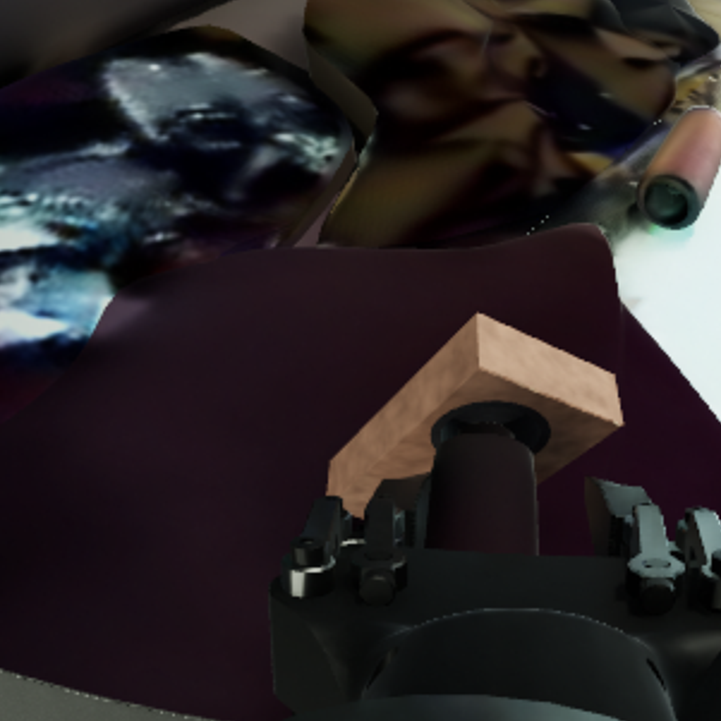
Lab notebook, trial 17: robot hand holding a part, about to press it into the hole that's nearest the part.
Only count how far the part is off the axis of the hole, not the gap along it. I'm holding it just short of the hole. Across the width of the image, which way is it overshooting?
To the left.

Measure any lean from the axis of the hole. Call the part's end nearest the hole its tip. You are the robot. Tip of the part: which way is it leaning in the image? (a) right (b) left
a

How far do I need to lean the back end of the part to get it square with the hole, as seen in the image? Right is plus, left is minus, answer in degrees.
4°

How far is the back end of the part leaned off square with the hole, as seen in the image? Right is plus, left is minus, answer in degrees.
-4°

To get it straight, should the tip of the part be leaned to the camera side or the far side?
Lean it 3° to the far side.

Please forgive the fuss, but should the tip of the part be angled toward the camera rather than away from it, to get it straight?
No

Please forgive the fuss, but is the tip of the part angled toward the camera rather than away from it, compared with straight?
Yes

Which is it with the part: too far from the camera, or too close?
Too close to the camera, 6 mm.
